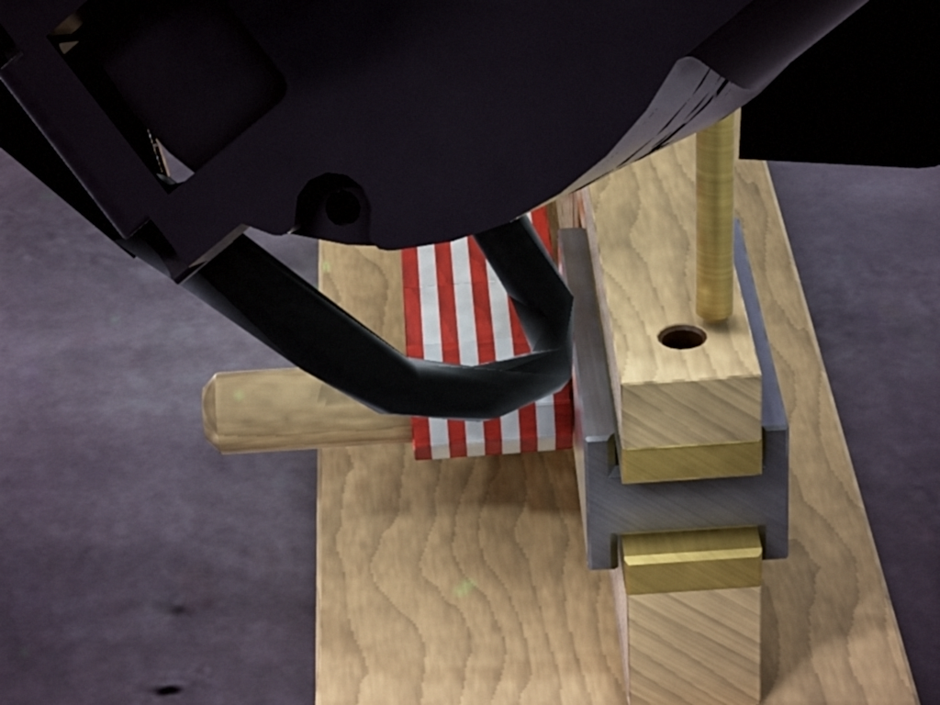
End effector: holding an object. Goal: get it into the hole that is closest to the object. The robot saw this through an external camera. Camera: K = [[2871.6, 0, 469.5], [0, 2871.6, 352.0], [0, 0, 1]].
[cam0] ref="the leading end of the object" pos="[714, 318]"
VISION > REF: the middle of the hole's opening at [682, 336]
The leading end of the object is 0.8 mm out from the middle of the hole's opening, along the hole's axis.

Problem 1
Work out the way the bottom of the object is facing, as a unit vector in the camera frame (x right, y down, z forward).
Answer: [0.03, 0.88, 0.47]
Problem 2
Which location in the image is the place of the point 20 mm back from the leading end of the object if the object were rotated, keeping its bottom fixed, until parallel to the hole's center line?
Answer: [713, 207]
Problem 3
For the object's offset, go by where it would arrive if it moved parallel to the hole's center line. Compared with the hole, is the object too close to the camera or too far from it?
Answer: Too far
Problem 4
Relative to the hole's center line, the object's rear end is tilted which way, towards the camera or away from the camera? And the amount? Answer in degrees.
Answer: 3° away
